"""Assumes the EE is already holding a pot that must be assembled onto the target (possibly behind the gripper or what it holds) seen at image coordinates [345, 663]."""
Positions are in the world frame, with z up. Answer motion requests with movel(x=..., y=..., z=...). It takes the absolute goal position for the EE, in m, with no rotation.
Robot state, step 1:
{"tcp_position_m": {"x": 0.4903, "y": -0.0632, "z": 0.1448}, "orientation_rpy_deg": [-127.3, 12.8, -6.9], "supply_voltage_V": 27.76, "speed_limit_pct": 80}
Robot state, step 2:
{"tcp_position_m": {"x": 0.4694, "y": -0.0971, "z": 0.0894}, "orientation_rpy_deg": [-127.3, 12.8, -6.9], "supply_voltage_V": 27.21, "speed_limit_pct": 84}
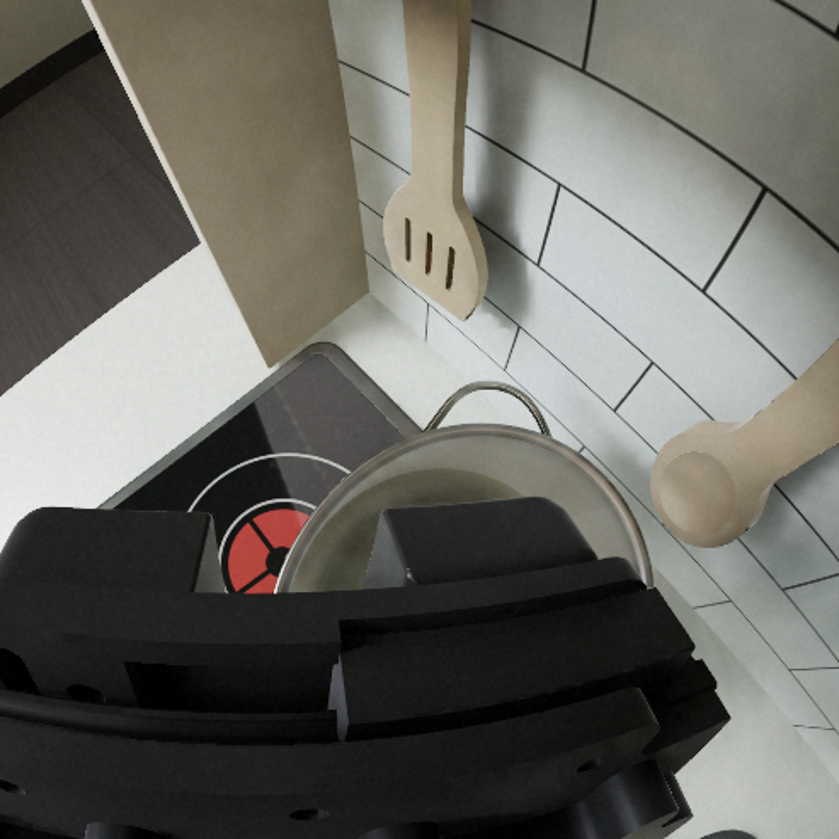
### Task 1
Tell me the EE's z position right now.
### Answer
0.0894
